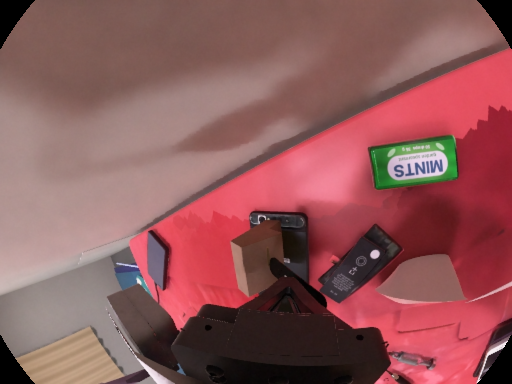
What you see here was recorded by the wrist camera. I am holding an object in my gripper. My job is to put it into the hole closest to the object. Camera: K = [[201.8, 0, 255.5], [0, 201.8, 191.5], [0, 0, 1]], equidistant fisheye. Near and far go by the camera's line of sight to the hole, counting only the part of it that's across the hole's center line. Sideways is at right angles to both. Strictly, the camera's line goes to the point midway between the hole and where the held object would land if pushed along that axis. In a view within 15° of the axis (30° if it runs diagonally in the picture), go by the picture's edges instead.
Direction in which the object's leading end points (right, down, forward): [-0.47, -0.19, 0.86]
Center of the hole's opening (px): (268, 257)
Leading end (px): (269, 262)

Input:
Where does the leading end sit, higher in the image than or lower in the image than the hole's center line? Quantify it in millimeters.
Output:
Lower, 3.9 mm

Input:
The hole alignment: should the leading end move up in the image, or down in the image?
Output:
Up
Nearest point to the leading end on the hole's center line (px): (271, 258)
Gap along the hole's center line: 4.4 mm

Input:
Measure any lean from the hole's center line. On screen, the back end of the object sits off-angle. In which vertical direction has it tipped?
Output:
Down

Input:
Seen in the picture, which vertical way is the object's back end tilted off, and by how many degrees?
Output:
Down, 9°
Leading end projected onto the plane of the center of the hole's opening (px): (267, 261)
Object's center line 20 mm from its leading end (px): (282, 273)
